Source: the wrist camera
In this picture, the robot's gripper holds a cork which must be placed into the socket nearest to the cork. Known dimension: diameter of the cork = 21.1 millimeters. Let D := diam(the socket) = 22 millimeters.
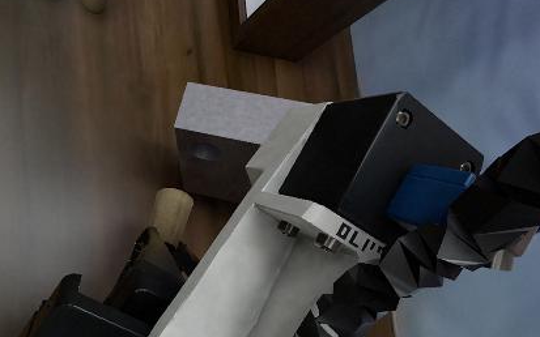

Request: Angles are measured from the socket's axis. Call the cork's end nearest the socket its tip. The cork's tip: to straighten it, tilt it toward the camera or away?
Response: Toward, by 12°.
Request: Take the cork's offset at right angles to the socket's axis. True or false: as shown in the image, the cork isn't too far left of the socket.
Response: False
